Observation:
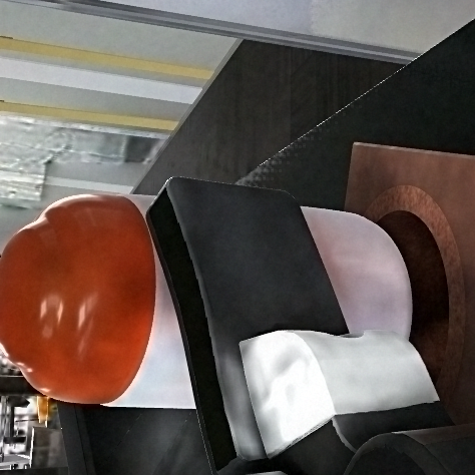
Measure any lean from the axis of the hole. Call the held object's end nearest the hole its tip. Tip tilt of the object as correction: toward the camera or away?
As correction, the tip should be tilted 17° toward the camera.
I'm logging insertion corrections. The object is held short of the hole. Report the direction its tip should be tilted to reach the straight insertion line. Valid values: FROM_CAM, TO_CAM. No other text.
TO_CAM
